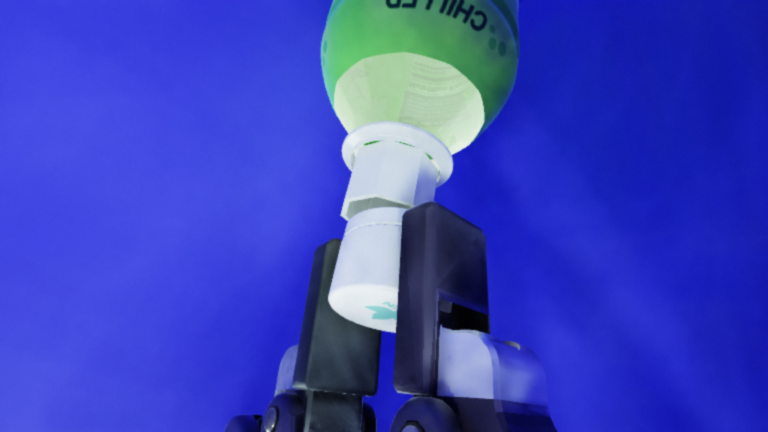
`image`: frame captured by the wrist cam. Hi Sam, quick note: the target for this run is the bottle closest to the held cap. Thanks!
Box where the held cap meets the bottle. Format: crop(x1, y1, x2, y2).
crop(320, 150, 540, 370)
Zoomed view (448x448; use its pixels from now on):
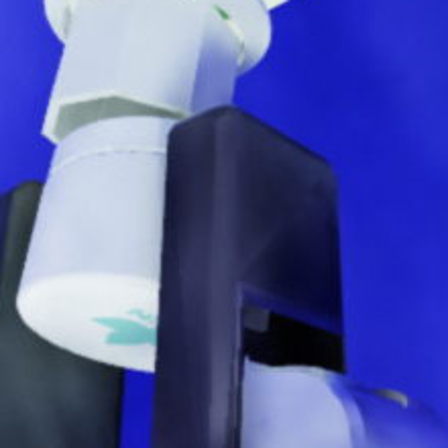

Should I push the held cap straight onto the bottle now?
Not yet. Tilt the held cap's rear end 5° further from the camera, pivoting on its leading end. Move the held cap 5.6 mm to the left and 1.3 mm nearer to the camera. Then push it straight on.
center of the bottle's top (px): (130, 140)
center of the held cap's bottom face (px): (166, 180)
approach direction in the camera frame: [0.19, -0.86, 0.47]
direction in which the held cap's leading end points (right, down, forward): [0.17, -0.82, 0.54]
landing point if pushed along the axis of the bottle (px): (171, 153)
